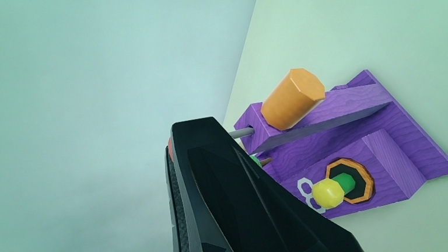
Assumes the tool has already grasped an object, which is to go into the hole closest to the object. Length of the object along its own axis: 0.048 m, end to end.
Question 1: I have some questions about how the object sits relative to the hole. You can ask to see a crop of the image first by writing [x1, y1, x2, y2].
[210, 90, 310, 190]
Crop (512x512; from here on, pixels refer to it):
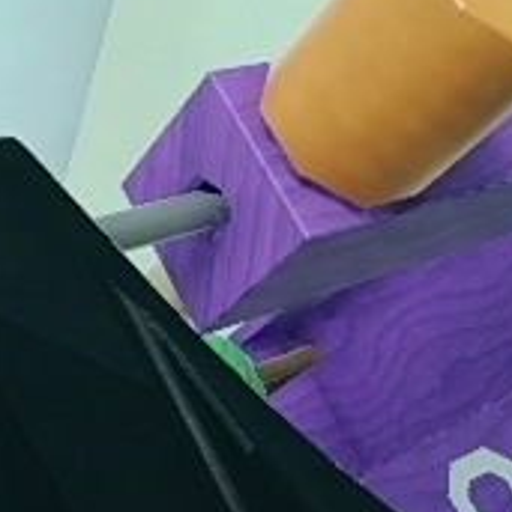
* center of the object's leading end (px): (224, 204)
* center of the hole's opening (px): (203, 209)
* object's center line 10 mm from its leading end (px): (153, 223)
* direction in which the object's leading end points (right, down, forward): [0.83, -0.19, 0.53]
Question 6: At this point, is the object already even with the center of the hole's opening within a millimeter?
yes
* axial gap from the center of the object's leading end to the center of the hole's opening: 0.5 mm
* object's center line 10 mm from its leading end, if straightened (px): (153, 222)
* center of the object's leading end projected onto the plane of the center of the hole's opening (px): (227, 203)
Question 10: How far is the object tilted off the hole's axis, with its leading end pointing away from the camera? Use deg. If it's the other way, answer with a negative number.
0
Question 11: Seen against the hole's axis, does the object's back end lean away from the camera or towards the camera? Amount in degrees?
0°
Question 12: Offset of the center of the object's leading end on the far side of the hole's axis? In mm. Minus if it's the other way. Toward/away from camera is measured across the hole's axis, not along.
-4.4
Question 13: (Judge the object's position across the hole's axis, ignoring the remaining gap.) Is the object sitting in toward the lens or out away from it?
in
